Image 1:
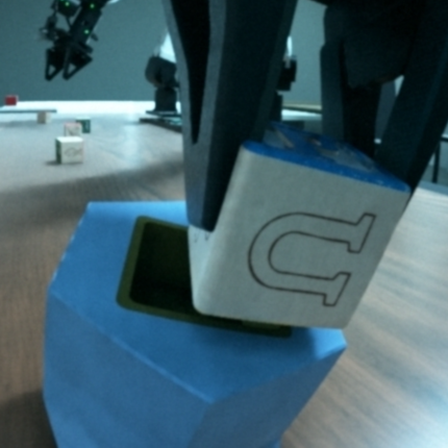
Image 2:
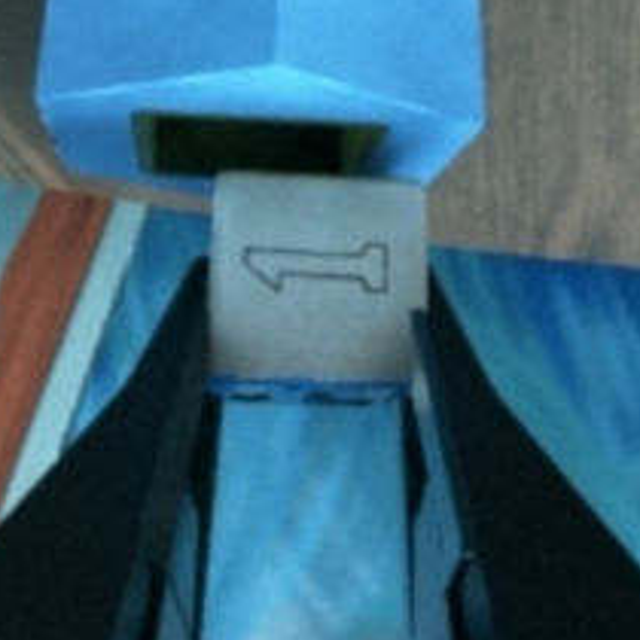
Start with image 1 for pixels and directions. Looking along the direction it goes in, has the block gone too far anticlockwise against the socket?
Yes
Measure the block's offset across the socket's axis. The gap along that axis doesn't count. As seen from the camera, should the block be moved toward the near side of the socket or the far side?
far
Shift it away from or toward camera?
Away
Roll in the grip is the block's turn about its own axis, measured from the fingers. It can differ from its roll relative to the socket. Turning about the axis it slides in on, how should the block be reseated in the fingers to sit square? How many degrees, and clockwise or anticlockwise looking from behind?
5 degrees anticlockwise
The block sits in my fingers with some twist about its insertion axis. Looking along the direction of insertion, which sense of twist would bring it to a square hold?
Counterclockwise
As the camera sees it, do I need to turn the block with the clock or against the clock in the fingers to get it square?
against
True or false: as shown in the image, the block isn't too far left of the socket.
True
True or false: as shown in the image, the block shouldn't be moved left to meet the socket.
False
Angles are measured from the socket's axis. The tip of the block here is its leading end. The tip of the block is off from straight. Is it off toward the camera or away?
toward
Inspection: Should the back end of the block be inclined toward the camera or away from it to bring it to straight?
The back end should be inclined 4° toward the camera.
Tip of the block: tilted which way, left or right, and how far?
2° to the right
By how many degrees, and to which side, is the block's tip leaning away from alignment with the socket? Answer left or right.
2 degrees, right
